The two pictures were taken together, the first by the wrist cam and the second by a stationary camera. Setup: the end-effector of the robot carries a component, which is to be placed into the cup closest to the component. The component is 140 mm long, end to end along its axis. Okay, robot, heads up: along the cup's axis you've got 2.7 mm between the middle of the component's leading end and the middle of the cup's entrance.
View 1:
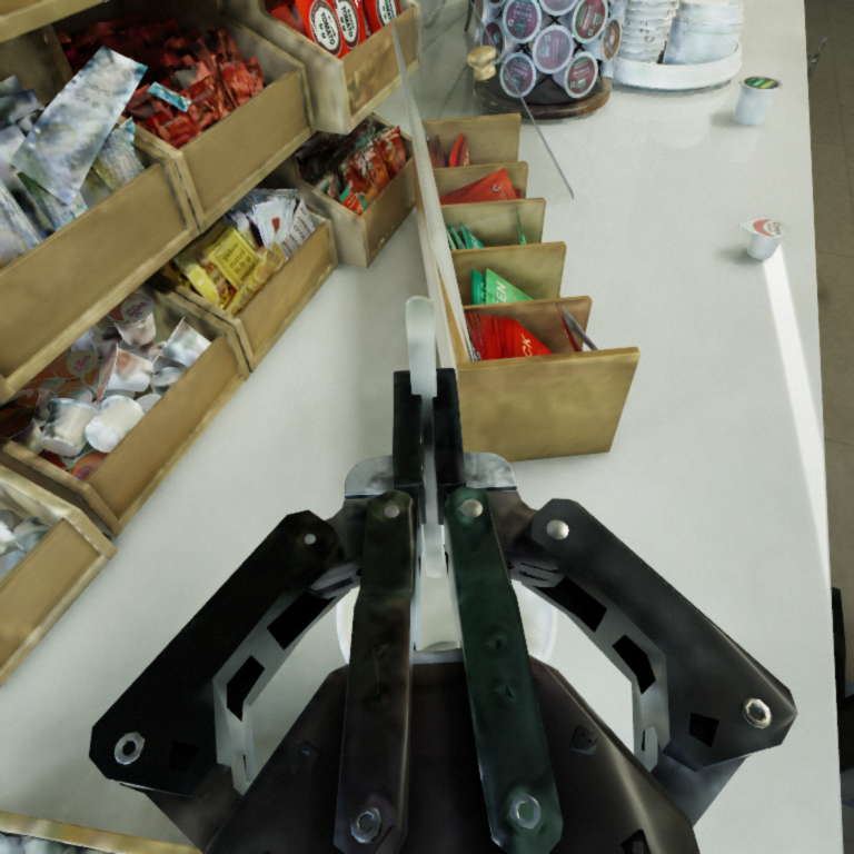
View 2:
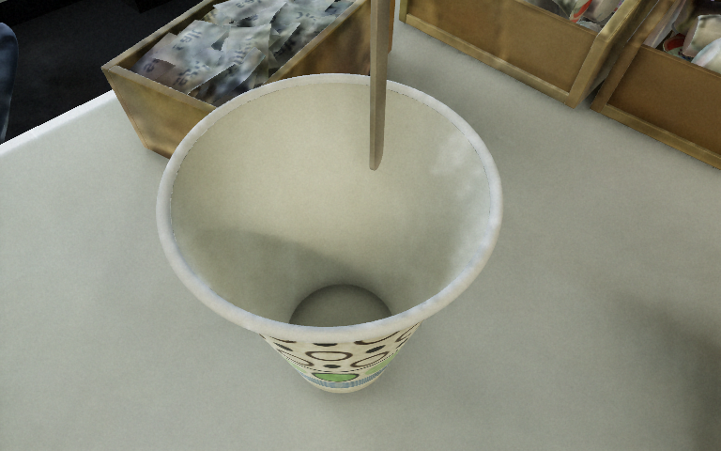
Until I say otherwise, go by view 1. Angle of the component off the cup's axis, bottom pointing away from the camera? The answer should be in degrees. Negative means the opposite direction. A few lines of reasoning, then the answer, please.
If it were straight, the component would be seen about 26° from end-on
It's seen about 25° from end-on
Its tail end leans 26 - 25 = 1° nearer to the camera, so its bottom points further from the camera
So: +1
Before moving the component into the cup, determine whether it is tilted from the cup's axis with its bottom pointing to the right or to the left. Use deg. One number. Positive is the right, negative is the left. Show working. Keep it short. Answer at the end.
Bottom at (434, 576)
50 mm back along its center line: (431, 512)
If it were straight, that would be at (431, 509)
The difference has a component of 0.0 px to the right
At about 2.96 px/mm, that's 0.0 / 2.96 = 0.0 mm
Its tail end leans asin(0.0 / 50) = 0° that way
So: 0
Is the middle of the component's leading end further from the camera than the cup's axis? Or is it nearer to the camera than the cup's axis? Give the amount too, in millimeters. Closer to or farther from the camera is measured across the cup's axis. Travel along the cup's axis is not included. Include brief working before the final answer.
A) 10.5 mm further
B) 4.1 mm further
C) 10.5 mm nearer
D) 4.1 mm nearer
View 1: bottom at (434, 576), cup at (446, 603)
View 2: bottom at (376, 166), cup at (332, 174)
Let g be the gap along the axis, d the offset away from view 1's camera, and s the offset to the right in view 1
s ≈ -4.0 mm
In view 1 it looks 10.6 mm out along the axis: 0.4 g + 0.91 d + 0.02 s = 10.6
In view 2 it looks 1.4 mm out along the axis: 0.68 g - 0.3 d - 0.67 s = 1.4
Solving: g = 2.8 mm, d = 10.5 mm
So: A
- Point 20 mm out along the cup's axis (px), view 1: (445, 580)
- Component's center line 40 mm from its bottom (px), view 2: (380, 6)
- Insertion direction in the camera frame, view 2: [-0.01, 0.58, 0.81]
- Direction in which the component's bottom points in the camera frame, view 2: [0.01, 0.59, 0.81]
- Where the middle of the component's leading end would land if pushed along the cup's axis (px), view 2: (375, 174)
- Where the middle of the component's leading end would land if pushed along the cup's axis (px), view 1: (435, 579)
